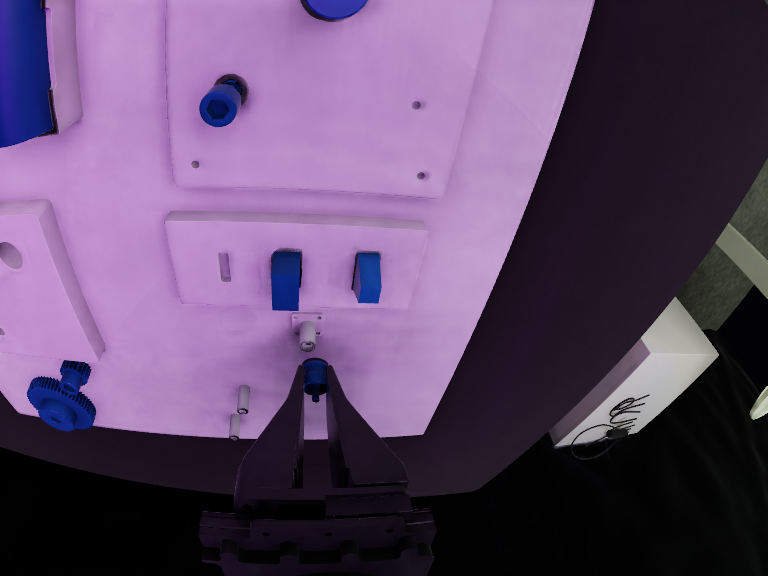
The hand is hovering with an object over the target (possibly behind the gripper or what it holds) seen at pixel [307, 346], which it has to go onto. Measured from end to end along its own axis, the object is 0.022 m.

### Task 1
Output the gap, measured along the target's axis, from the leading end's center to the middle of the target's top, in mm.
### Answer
8.4
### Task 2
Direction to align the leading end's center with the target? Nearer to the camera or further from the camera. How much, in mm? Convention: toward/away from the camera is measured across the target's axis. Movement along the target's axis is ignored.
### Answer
5.1 mm nearer
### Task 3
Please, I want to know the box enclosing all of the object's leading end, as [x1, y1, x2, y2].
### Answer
[301, 356, 328, 373]
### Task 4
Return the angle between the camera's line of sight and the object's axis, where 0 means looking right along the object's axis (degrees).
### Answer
53
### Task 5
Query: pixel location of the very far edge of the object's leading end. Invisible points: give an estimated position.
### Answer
(315, 373)
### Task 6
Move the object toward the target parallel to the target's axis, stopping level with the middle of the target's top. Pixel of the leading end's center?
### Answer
(314, 352)
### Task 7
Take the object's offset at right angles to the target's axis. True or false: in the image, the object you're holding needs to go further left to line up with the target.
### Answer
True
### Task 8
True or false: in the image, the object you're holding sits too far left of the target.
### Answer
False
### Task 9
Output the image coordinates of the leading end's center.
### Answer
(315, 365)
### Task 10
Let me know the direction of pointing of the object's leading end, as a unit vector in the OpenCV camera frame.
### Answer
[-0.13, -0.66, 0.74]
